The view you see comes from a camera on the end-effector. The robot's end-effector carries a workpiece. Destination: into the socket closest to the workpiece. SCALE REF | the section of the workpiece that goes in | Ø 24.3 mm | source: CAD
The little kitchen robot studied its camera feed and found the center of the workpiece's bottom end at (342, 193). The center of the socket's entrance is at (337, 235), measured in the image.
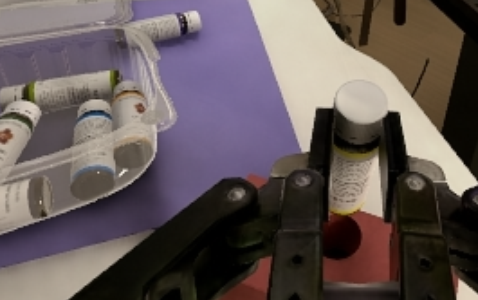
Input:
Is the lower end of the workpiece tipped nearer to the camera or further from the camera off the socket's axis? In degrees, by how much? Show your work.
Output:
If it were straight, the workpiece would be seen about 40° from end-on
It's seen about 26° from end-on
Its top leans 40 - 26 = 14° nearer to the camera, so its lower end points further from the camera
So: Further, 14 degrees
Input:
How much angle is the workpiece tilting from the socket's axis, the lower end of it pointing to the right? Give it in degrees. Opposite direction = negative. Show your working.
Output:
Lower end at (342, 193)
50 mm back along its center line: (353, 140)
If it were straight, that would be at (349, 118)
The difference has a component of 5.7 px to the right
At about 2.27 px/mm, that's 5.7 / 2.27 = 2.5 mm
Its top leans asin(2.5 / 50) = 3° that way, so its lower end points to the left
So: -3
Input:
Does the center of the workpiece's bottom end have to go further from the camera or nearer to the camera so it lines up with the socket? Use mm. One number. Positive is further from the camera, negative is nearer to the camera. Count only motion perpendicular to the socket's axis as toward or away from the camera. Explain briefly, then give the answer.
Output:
Lower end at (342, 193), socket at (337, 235)
Gap along the axis ≈ 19.9 mm
Pushed straight in, it lands at (340, 219)
Its miss has a component of 16.5 px further from the camera
Scale that way ≈ 1.71 px/mm
Offset = 16.5 / 1.71 = 9.6 mm
So: -9.6
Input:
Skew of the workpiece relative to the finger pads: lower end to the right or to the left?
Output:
Left
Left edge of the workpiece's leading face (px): (319, 191)
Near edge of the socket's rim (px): (334, 259)
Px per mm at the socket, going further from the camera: 1.8
